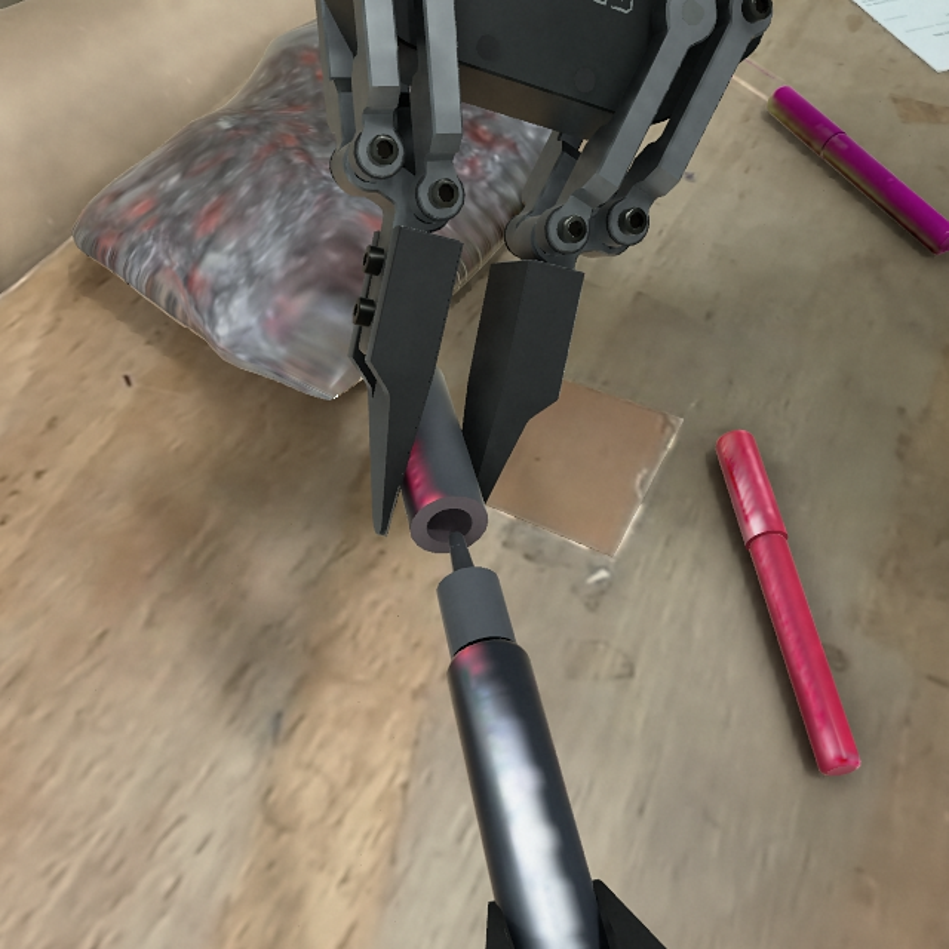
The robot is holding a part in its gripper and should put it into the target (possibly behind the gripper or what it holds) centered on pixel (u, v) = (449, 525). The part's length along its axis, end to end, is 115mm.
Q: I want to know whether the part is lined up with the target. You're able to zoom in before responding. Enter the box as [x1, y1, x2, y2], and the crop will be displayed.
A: [380, 480, 590, 690]
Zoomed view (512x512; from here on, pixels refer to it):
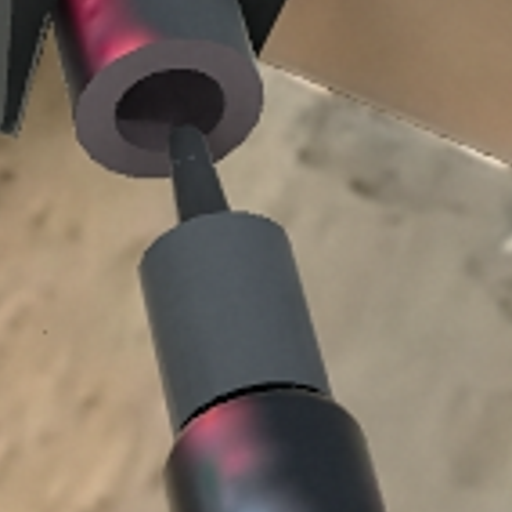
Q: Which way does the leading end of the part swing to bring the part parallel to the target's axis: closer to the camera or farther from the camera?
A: Farther
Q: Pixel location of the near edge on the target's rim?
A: [159, 70]
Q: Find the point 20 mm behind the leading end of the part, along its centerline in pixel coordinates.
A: [235, 344]
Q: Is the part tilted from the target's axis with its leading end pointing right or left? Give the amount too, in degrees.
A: 1.1° right
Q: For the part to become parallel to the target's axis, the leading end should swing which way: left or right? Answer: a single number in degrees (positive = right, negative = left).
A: -1.1
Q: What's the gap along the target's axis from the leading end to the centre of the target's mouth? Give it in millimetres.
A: 3.1 mm
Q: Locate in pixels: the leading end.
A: [183, 135]
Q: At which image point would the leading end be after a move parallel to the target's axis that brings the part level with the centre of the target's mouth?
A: [176, 108]
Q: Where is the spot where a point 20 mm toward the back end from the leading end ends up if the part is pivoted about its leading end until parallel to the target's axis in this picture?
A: [236, 330]
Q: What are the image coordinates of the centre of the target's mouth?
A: [170, 110]
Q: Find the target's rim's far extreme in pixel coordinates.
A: [180, 148]
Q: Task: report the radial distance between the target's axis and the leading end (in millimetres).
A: 0.5
